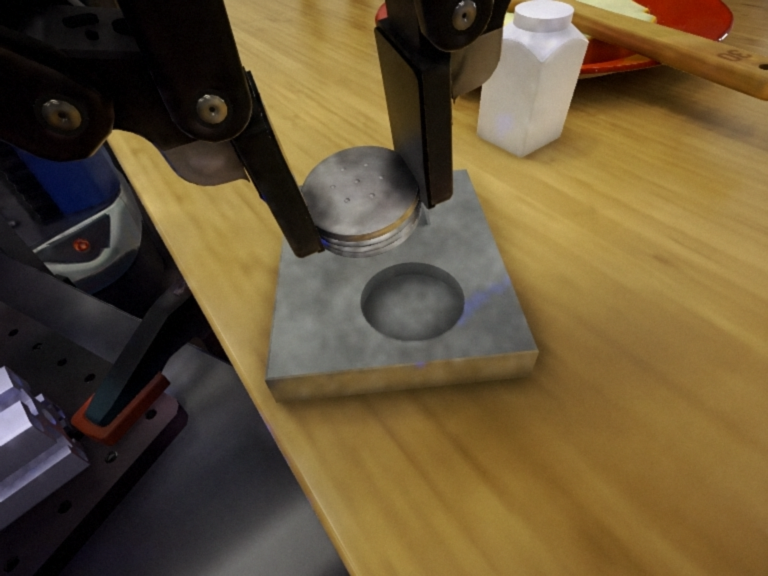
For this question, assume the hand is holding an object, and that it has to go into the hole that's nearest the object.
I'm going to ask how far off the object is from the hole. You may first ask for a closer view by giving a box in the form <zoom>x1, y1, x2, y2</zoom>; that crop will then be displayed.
<zoom>210, 40, 580, 410</zoom>
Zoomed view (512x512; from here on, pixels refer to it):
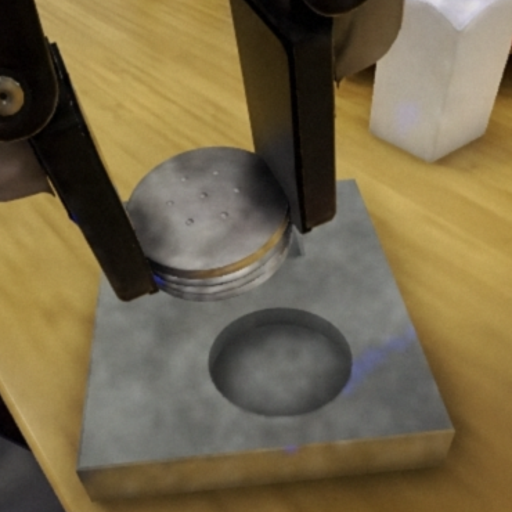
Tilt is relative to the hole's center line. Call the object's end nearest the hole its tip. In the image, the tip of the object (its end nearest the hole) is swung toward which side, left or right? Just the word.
right
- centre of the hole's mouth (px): (279, 357)
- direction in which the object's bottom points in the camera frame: [0.13, 0.50, 0.86]
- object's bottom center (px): (213, 235)
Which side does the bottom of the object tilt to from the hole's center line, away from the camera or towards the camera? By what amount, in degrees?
away, 12.4°
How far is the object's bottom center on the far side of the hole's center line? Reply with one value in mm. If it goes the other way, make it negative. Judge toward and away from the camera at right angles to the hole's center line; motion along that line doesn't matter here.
-5.2
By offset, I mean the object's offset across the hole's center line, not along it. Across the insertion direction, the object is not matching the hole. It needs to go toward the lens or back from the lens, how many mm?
Back from the lens, 5.2 mm.
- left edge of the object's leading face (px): (135, 245)
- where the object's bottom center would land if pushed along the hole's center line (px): (230, 377)
